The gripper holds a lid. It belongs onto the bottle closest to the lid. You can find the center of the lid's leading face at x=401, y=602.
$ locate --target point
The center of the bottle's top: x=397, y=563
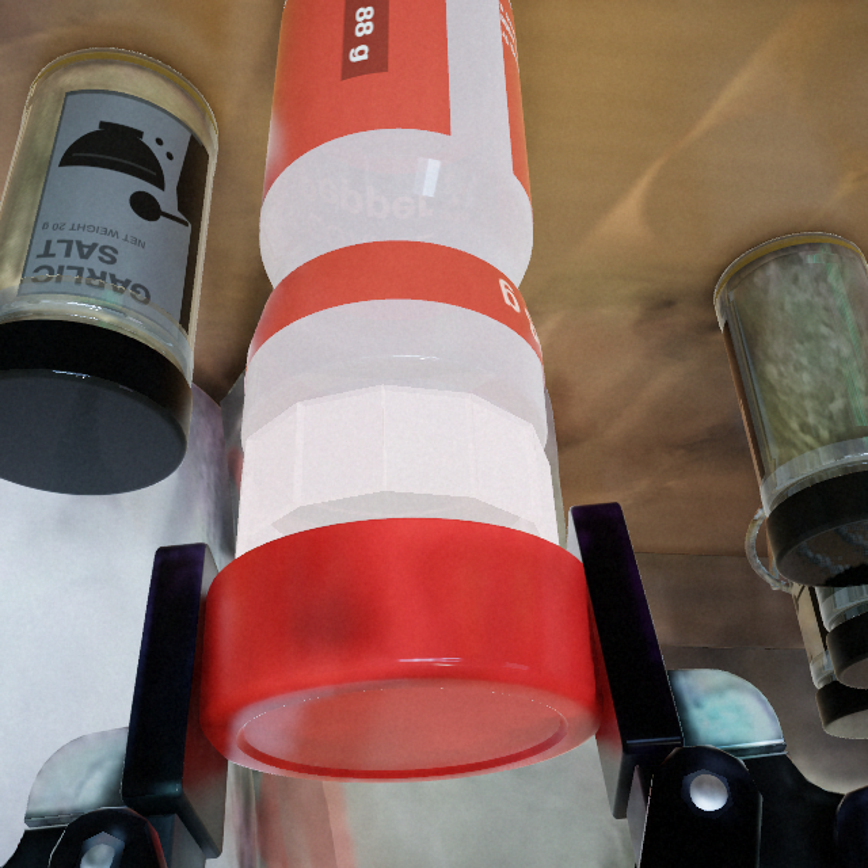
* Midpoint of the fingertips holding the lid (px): x=395, y=544
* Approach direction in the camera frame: [-0.04, -0.85, 0.53]
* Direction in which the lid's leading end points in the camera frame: [-0.04, -0.85, 0.53]
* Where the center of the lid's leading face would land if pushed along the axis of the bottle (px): x=400, y=558
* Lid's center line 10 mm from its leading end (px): x=403, y=670
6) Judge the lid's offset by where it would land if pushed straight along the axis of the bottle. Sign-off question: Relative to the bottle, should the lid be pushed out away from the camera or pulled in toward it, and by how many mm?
Out away from the camera, 2.0 mm
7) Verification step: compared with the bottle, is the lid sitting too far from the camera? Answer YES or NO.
NO
